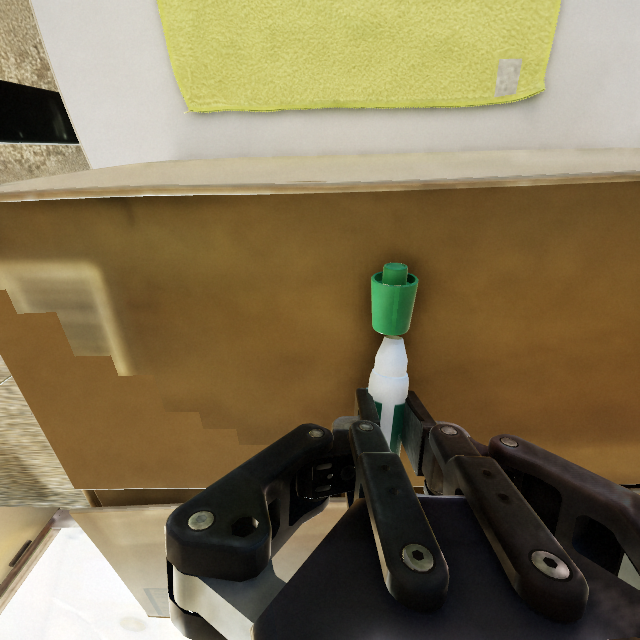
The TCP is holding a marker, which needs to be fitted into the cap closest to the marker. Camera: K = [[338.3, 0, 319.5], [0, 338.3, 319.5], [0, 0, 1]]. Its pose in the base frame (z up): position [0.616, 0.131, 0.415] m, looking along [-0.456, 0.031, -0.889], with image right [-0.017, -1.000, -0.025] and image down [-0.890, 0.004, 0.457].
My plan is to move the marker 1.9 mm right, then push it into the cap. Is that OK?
No. That move goes the wrong way. Tilt the marker's tail end 17.3° away from the camera, pivoting on its leading end. Move the marker 1.9 mm left. Then slide it straight in.
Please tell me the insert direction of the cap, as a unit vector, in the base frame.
[1.00, 0.00, 0.00]
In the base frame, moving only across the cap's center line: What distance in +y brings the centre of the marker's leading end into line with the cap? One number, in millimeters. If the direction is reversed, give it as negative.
+1.8
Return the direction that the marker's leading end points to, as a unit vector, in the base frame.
[0.95, -0.08, -0.29]
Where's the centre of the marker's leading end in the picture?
[393, 337]
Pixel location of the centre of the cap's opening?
[390, 326]
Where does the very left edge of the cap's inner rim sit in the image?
[373, 325]
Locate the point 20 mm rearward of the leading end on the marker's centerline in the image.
[389, 379]
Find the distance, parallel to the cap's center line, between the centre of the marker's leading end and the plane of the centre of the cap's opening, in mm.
5.1 mm
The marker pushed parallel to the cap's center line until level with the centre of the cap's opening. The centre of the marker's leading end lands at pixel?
[394, 327]
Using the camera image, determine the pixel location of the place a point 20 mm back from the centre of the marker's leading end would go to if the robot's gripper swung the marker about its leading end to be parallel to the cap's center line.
[390, 373]
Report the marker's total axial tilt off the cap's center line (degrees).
17.3°
